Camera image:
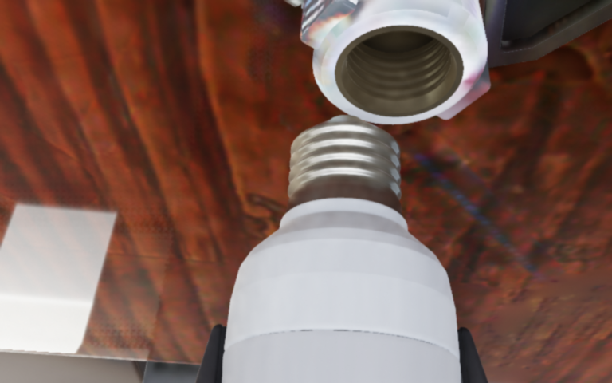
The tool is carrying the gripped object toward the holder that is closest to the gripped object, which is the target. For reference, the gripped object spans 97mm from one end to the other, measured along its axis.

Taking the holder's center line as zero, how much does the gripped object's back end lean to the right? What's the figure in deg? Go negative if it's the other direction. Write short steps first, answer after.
Leading end at (345, 125)
50 mm back along its center line: (341, 325)
If it were straight, that would be at (340, 314)
The difference has a component of 0.0 px to the left
At about 4.88 px/mm, that's 0.0 / 4.88 = 0.0 mm
Its back end leans asin(0.0 / 50) = 0° that way
Answer: 0
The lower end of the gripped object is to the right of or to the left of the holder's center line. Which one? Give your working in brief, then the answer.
Leading end at (345, 125), holder at (398, 74)
Gap along the axis ≈ 17.6 mm
Pushed straight in, it lands at (347, 74)
Its miss has a component of 50.9 px to the left
Scale that way ≈ 3.87 px/mm
Offset = 50.9 / 3.87 = 13.2 mm
Answer: Left
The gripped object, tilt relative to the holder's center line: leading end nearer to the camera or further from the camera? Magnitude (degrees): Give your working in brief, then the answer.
Leading end at (345, 125)
50 mm back along its center line: (341, 325)
If it were straight, that would be at (340, 314)
The difference has a component of 12.6 px further from the camera
At about 2.04 px/mm, that's 12.6 / 2.04 = 6.2 mm
Its back end leans asin(6.2 / 50) = 7° that way, so its leading end points nearer to the camera
Answer: Nearer, 7 degrees
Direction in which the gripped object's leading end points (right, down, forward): [0.05, -0.88, 0.47]
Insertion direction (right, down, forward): [0.06, -0.82, 0.57]
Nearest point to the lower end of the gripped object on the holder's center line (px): (399, 126)
